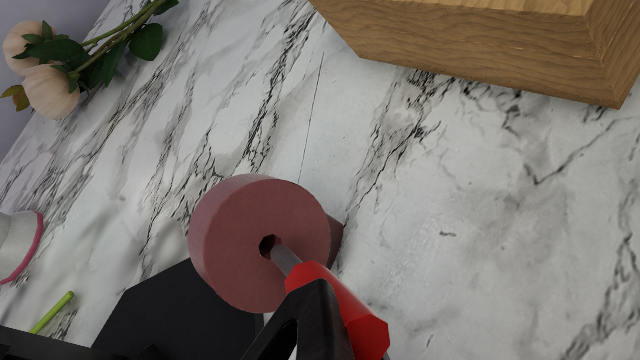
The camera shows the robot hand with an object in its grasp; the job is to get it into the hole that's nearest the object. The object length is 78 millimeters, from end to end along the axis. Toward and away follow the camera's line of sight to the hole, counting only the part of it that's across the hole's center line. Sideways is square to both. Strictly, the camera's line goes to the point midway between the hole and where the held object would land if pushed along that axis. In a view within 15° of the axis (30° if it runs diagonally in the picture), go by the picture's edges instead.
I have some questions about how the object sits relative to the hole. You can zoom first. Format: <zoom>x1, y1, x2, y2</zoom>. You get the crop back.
<zoom>240, 210, 340, 310</zoom>
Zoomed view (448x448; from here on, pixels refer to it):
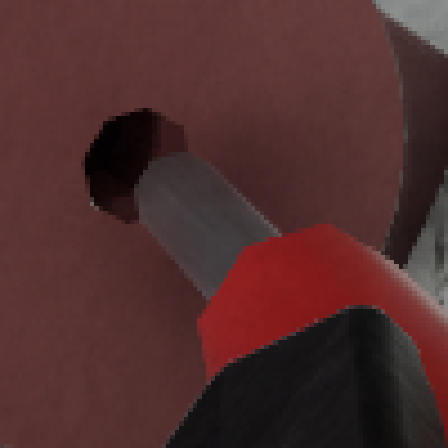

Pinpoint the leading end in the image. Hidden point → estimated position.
[160, 175]

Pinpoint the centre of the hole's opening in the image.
[137, 165]

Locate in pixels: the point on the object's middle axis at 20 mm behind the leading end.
[232, 253]

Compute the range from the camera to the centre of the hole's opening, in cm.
21.4 cm

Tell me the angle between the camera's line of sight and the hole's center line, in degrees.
25°

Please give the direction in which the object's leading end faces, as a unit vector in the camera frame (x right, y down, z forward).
[-0.36, -0.19, 0.92]

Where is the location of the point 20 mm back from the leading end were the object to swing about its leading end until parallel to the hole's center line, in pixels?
[257, 230]

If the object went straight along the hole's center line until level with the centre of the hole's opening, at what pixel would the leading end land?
[134, 160]

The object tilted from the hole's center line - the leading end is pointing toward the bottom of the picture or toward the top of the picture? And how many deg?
Up, 7°

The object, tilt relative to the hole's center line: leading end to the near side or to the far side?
Far side

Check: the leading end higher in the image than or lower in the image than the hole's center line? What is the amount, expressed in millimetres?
Higher, 0.2 mm

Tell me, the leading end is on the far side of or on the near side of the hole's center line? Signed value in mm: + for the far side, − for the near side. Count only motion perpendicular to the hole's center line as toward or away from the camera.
-0.5

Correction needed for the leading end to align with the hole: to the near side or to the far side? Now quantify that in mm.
Far side, 0.5 mm
